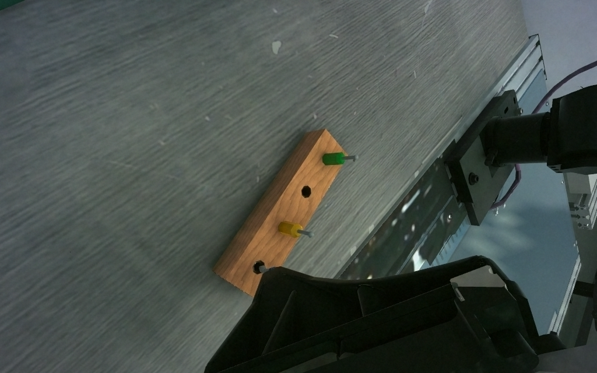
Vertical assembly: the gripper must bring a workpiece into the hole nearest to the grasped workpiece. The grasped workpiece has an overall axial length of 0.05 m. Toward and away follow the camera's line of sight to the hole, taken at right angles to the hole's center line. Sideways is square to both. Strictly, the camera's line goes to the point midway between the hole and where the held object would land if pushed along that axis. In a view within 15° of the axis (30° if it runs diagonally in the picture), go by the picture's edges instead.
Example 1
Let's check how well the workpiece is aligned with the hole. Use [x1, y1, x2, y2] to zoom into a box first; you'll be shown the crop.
[200, 220, 300, 320]
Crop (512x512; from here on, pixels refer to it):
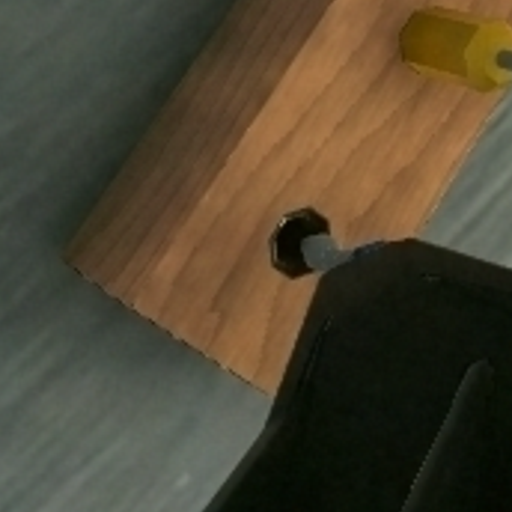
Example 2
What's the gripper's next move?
Shift the workpiece 2.7 mm away from the viewer. Then slide it straight in.
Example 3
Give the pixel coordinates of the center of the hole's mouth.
[300, 243]
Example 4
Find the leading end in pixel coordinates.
[305, 243]
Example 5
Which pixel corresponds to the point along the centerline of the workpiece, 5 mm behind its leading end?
[324, 253]
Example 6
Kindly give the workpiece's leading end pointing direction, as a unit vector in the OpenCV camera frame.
[-0.57, -0.03, 0.82]
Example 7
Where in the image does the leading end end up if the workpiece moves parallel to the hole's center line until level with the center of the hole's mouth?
[285, 234]
